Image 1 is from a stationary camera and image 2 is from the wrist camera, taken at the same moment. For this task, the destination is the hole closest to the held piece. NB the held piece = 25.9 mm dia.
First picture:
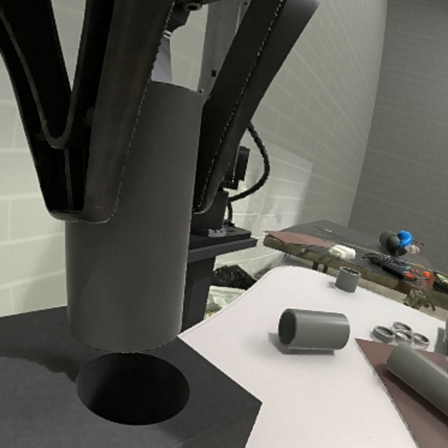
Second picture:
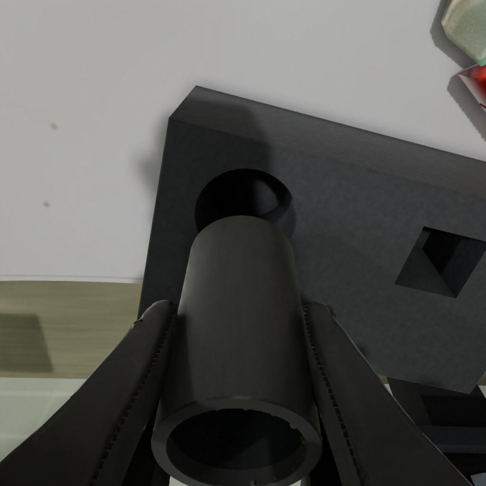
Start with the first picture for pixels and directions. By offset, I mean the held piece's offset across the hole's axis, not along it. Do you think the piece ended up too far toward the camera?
No
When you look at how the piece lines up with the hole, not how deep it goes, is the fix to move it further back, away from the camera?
No
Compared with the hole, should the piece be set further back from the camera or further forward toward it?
Further forward
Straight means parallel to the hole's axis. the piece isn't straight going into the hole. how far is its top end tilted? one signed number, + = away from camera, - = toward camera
+2.2°
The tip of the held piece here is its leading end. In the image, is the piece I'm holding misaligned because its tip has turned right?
Yes
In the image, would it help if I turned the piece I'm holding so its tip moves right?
No
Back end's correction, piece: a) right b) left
a
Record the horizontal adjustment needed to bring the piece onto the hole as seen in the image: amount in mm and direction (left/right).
3 mm right
